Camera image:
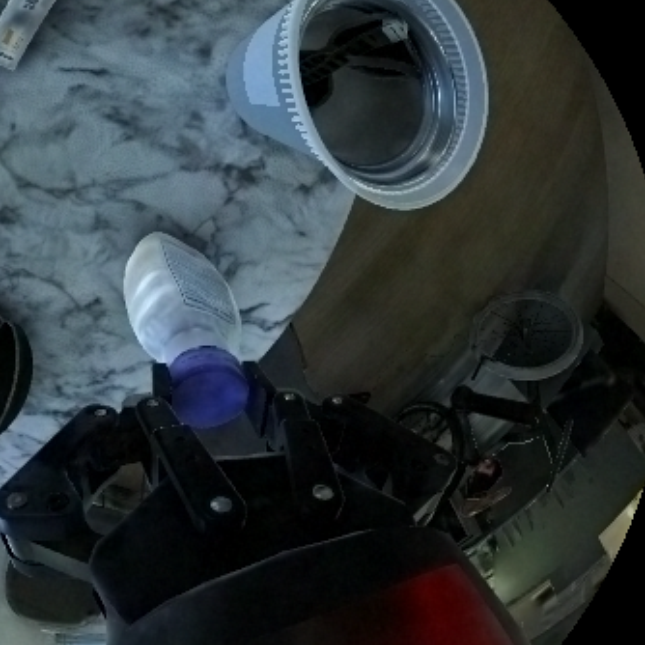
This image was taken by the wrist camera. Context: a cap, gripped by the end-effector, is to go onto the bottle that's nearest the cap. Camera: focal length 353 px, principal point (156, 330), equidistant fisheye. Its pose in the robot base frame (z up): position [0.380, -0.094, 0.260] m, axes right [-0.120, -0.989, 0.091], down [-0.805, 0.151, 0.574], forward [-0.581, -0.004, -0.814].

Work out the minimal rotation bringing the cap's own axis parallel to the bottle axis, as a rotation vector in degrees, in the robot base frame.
[3, -1, 0]
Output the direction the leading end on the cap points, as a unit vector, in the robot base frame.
[-0.02, -0.05, -1.00]
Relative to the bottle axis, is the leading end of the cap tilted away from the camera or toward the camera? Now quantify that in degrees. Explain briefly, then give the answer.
Leading end at (204, 379)
10 mm back along its center line: (207, 394)
If it were straight, that would be at (208, 394)
The difference has a component of 0.5 px toward the camera
At about 1.45 px/mm, that's 0.5 / 1.45 = 0.3 mm
Its rear end leans asin(0.3 / 10) = 2° that way, so its leading end points away from the camera
Answer: Away, 2°
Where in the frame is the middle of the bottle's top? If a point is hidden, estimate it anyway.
(202, 373)
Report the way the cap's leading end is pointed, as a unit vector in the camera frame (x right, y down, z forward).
[-0.04, -0.56, 0.83]
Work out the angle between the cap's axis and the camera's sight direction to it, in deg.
43°
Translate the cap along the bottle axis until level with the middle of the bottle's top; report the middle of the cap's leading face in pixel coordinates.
(202, 373)
